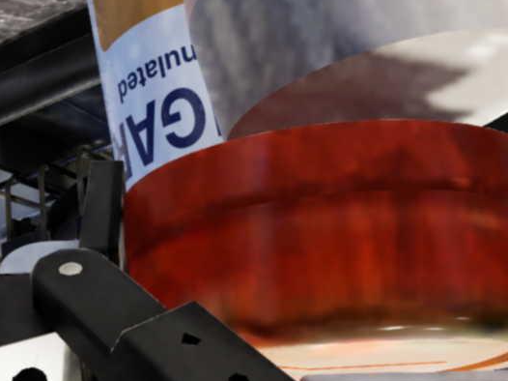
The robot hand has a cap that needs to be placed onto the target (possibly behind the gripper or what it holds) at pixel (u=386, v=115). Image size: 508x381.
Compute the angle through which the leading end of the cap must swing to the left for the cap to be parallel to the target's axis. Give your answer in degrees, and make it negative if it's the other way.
6.8
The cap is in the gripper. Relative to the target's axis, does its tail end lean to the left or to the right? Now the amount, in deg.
left, 6.8°
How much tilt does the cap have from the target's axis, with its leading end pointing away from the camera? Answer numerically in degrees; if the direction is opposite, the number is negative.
3.5
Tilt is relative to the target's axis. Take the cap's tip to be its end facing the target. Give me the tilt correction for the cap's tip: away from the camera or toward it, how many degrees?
Toward the camera, 3.5°
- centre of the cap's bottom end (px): [322, 198]
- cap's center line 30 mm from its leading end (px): [345, 364]
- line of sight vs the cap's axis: 72.1°
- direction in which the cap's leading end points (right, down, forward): [-0.04, -0.91, 0.42]
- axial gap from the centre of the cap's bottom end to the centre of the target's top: 13.0 mm
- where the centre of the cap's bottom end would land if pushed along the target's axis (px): [304, 135]
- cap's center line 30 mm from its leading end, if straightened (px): [367, 362]
